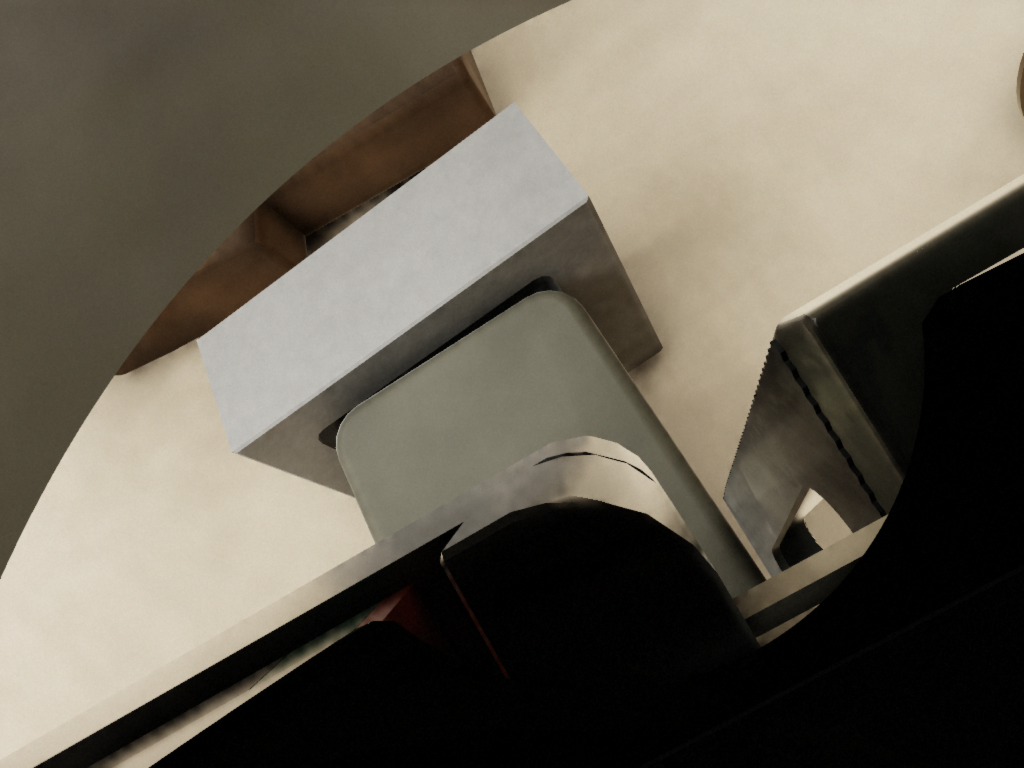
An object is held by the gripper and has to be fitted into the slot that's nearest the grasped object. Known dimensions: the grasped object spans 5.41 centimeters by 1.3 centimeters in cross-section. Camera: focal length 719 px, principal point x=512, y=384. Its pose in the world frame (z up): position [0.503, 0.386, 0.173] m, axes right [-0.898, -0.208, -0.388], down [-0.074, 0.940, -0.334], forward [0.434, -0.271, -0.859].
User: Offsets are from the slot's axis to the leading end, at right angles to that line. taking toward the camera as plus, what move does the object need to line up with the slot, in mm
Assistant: -7 mm
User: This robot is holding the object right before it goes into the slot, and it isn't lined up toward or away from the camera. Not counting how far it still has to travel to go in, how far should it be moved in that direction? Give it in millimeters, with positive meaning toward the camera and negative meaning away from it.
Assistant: -7 mm
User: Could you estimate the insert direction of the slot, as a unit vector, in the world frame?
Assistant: [0.67, -0.75, 0.00]
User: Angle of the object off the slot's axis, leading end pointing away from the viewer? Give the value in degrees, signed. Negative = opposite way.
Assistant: -5
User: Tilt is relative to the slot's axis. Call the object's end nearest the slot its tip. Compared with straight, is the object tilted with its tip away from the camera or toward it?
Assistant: It's tilted with its tip toward the camera.
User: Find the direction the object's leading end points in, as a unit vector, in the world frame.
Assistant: [0.65, -0.76, 0.09]
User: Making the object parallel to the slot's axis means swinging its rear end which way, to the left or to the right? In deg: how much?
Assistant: 0 deg
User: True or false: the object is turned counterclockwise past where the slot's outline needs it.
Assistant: False
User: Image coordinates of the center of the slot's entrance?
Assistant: x=445, y=371
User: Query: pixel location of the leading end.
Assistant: x=449, y=359
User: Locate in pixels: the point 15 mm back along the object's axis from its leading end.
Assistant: x=483, y=421
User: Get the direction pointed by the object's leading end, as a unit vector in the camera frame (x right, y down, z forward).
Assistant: [-0.46, -0.79, 0.41]
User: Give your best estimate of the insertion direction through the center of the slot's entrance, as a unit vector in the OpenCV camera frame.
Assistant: [-0.44, -0.75, 0.49]
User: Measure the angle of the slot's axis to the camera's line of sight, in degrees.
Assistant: 57
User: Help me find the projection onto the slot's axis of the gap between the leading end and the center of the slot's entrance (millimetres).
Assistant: 2
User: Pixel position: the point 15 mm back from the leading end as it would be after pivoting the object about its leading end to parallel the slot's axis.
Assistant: x=481, y=418
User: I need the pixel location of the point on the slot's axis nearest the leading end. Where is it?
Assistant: x=450, y=380
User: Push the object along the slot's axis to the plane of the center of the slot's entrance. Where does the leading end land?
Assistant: x=444, y=350
